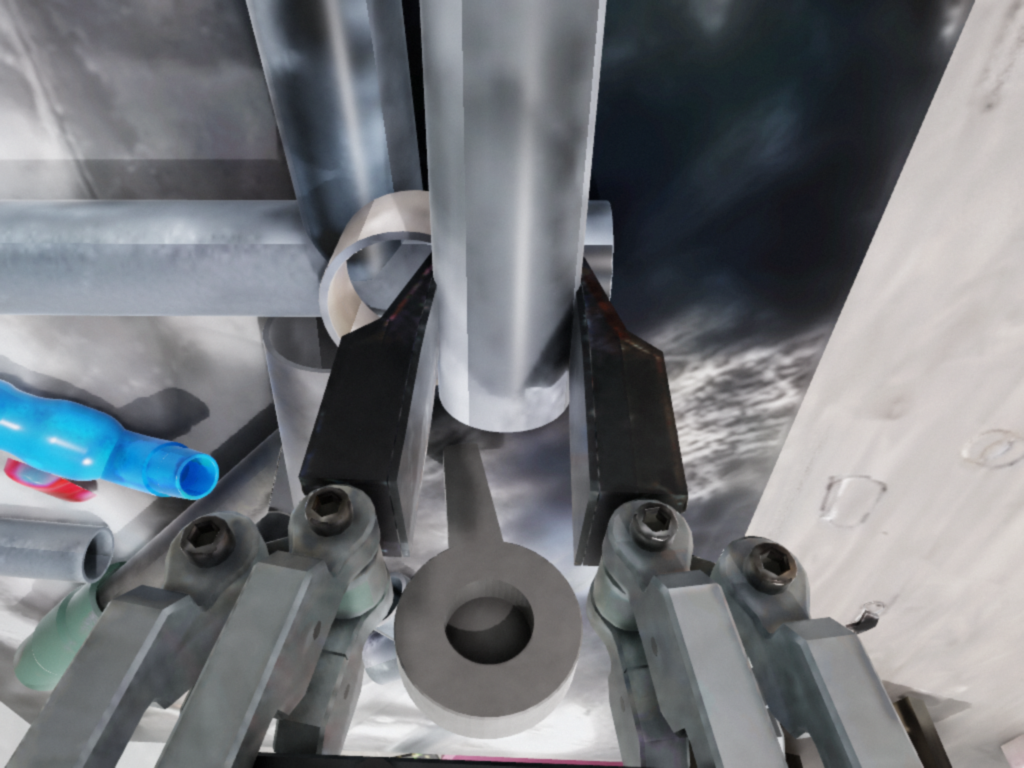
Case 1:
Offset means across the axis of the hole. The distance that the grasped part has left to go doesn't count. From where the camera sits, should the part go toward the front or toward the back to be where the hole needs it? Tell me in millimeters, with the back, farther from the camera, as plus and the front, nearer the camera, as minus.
+1.8 mm

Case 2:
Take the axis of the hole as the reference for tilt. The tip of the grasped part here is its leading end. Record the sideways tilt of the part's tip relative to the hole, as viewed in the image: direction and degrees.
Right, 2.0°

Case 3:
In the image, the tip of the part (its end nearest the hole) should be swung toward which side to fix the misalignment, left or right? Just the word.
left

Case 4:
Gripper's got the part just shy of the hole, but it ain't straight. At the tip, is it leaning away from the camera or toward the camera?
Toward

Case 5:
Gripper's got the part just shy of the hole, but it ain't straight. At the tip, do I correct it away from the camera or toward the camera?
Away
